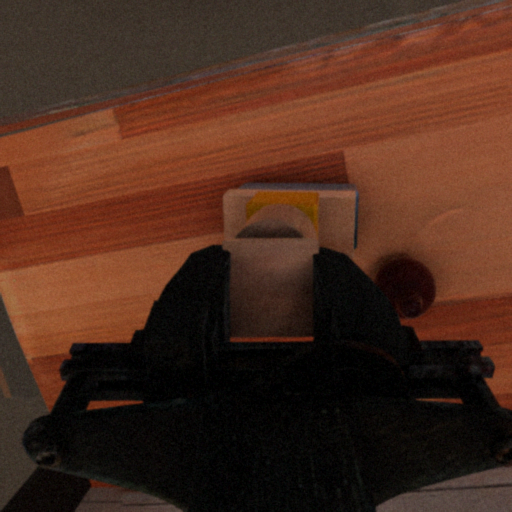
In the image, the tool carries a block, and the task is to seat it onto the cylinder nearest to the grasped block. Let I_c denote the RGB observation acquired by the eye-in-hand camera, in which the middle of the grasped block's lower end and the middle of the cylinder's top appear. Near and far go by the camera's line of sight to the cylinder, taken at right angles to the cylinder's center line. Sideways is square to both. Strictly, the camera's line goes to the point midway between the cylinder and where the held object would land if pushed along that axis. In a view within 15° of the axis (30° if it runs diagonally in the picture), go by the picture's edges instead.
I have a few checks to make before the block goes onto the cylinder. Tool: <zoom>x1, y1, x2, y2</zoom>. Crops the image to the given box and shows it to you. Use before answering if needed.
<zoom>160, 150, 350, 340</zoom>
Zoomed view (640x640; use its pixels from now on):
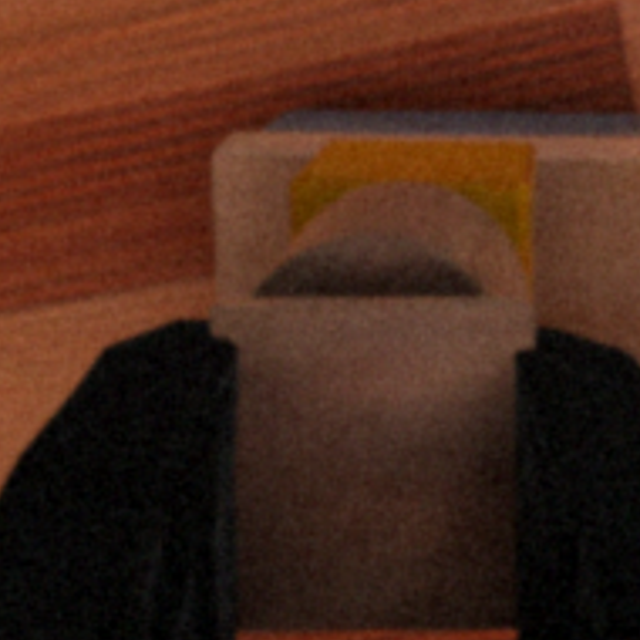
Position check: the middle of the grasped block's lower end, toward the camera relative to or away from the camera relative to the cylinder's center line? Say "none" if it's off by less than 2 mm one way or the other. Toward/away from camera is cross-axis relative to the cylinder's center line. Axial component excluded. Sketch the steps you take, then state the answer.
Leading end at [371, 447], cylinder at [370, 377]
Gap along the axis ≈ 5.5 mm
Pushed straight on, it lands at [378, 428]
Its miss has a component of 43.9 px away from the camera
Scale that way ≈ 9.26 px/mm
Offset = 43.9 / 9.26 = 4.7 mm
Answer: Away
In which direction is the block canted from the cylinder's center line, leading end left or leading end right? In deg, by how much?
Left, 4 degrees
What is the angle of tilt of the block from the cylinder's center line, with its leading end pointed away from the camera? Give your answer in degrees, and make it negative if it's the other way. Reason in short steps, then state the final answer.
Leading end at [371, 447]
10 mm back along its center line: [373, 462]
If it were straight, that would be at [357, 483]
The difference has a component of 24.5 px toward the camera
At about 9.98 px/mm, that's 24.5 / 9.98 = 2.5 mm
Its back end leans asin(2.5 / 10) = 14° that way, so its leading end points away from the camera
Answer: +14
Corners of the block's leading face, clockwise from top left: [220, 298], [520, 295], [520, 593], [225, 595]
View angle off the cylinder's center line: 19 degrees
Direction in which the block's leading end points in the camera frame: [0.01, -0.09, 1.00]
